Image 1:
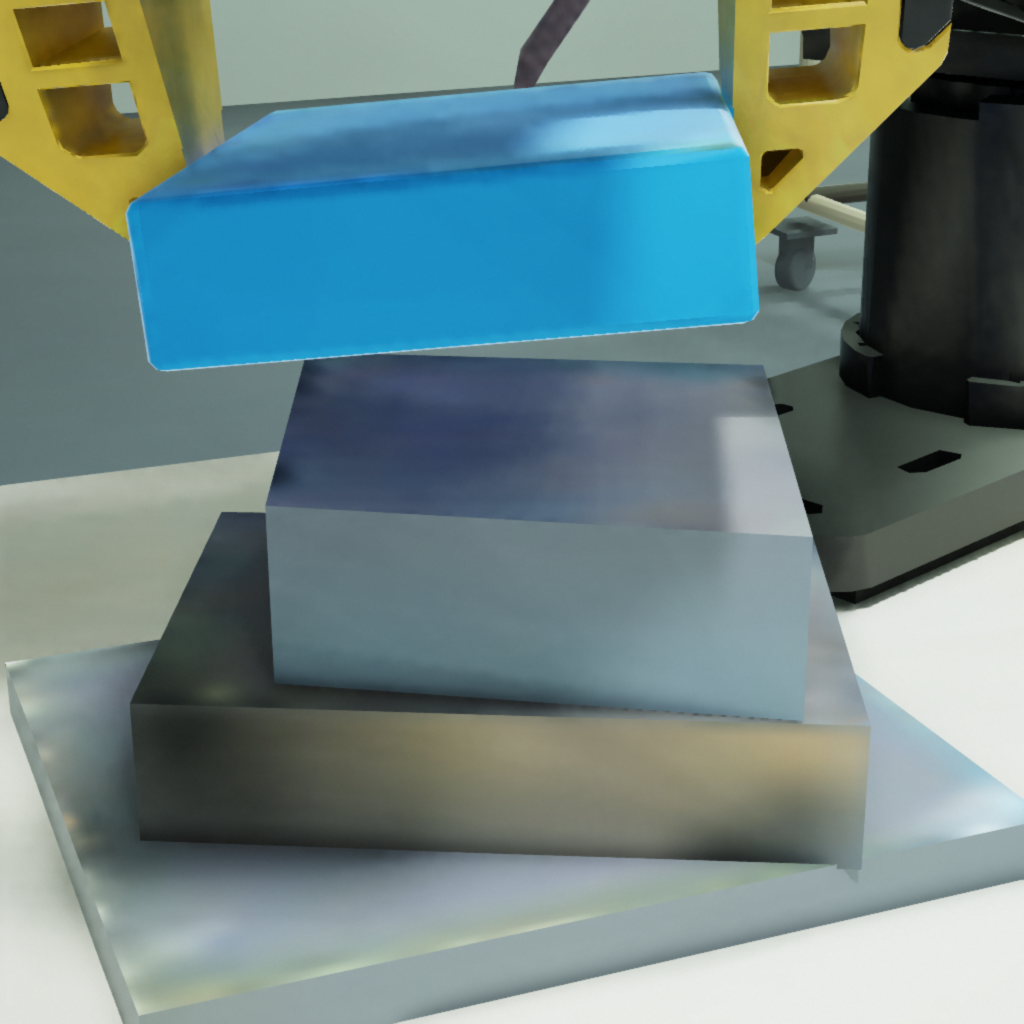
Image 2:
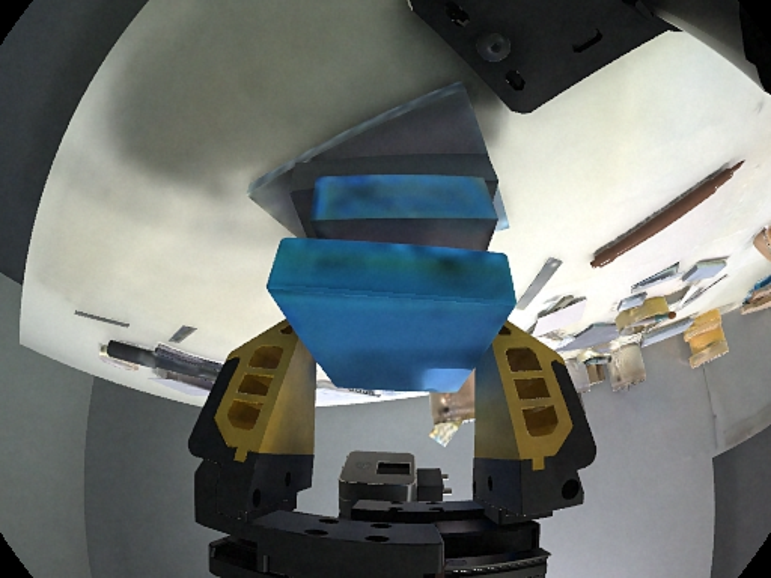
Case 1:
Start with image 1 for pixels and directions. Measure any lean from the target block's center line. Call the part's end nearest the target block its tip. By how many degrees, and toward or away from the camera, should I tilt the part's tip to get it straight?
4.3 degrees, away from the camera.
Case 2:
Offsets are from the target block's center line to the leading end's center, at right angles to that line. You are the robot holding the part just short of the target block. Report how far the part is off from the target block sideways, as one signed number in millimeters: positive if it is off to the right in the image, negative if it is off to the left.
-6.7 mm
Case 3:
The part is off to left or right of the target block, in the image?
Left
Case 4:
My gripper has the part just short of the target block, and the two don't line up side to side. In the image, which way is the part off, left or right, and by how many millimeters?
Left, 6.7 mm
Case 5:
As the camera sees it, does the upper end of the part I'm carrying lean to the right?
No
